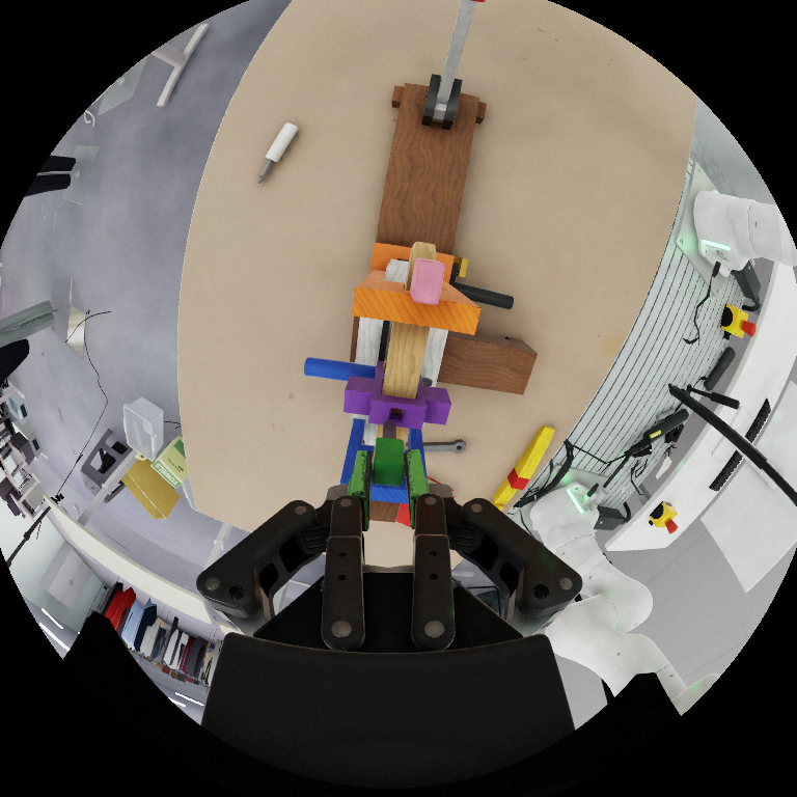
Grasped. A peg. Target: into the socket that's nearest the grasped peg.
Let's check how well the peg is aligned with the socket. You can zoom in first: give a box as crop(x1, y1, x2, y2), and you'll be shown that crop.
crop(340, 390, 450, 500)
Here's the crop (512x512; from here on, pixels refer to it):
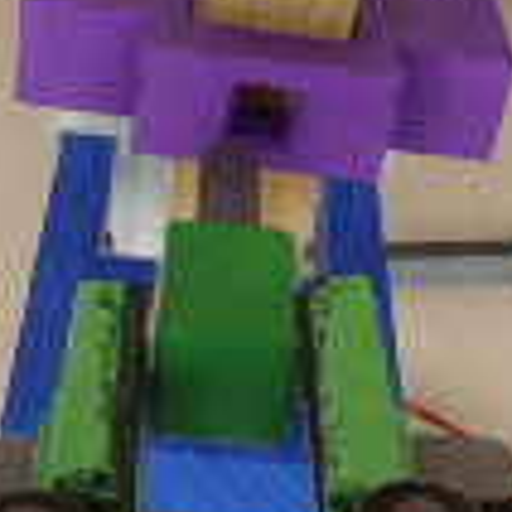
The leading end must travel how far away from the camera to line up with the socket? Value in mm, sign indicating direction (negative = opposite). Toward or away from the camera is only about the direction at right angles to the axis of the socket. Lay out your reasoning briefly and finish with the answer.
Leading end at [227, 160], socket at [264, 116]
Gap along the axis ≈ 1.1 mm
Pushed straight in, it lands at [227, 155]
Its miss has a component of 39.8 px away from the camera
Scale that way ≈ 5.94 px/mm
Offset = 39.8 / 5.94 = 6.7 mm
Final answer: -6.7
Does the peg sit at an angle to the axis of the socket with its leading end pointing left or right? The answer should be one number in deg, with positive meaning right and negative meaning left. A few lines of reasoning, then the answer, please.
Leading end at [227, 160]
50 mm back along its center line: [223, 384]
If it were straight, that would be at [217, 411]
The difference has a component of 6.1 px right
At about 9.04 px/mm, that's 6.1 / 9.04 = 0.7 mm
Its back end leans asin(0.7 / 50) = 1° that way, so its leading end points left
Final answer: -1
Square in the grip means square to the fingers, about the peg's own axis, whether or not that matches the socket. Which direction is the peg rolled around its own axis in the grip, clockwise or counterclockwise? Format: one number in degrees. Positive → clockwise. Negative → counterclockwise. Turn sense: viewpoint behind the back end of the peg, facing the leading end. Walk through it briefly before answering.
Across its leading end, its midline runs from [206, 158] to [248, 162]
Square in the fingers, that would run from [206, 160] to [248, 160]
So it's rolled about 6° clockwise
Final answer: +6
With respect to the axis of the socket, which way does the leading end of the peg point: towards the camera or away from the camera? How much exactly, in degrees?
Away, 5°
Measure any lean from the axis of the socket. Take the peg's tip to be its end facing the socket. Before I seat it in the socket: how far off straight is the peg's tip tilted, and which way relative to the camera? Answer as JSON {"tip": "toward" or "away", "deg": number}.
{"tip": "away", "deg": 5}
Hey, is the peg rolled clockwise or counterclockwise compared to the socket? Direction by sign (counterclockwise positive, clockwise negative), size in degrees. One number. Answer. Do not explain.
+2
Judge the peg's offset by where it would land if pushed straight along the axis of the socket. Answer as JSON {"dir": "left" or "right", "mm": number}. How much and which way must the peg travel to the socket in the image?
{"dir": "right", "mm": 5.0}
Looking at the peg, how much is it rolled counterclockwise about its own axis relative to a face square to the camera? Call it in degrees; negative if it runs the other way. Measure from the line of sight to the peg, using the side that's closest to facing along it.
-5
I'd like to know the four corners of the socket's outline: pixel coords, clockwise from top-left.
[235, 84], [302, 92], [291, 148], [226, 140]
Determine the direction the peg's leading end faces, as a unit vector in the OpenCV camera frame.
[-0.02, -0.42, 0.91]
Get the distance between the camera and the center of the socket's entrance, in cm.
19.0 cm
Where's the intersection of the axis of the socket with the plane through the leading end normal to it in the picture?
[264, 121]
